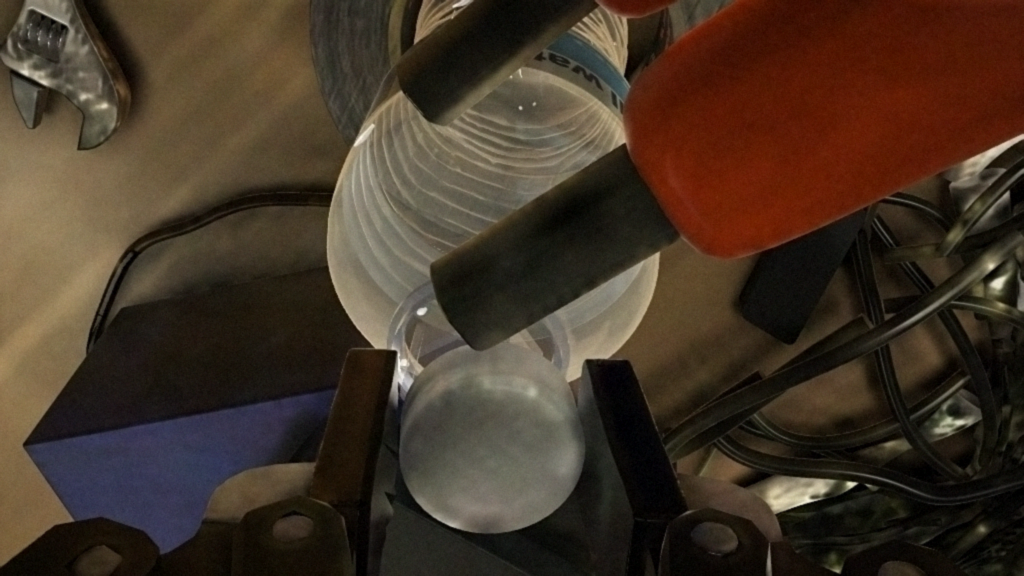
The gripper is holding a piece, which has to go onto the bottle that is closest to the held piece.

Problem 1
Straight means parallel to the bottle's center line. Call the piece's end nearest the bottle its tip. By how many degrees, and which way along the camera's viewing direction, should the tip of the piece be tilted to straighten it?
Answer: 7° toward the camera
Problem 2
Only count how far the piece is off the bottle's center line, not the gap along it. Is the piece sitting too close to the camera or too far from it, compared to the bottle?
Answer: Too far
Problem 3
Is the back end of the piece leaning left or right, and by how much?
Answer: Right, 6°
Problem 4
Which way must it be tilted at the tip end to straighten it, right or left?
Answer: right
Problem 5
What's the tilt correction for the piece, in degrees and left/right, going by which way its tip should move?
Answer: 6° right
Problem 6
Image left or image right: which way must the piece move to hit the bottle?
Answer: Image left
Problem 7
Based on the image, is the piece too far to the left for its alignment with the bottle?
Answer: No
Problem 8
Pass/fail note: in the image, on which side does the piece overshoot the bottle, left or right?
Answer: Right
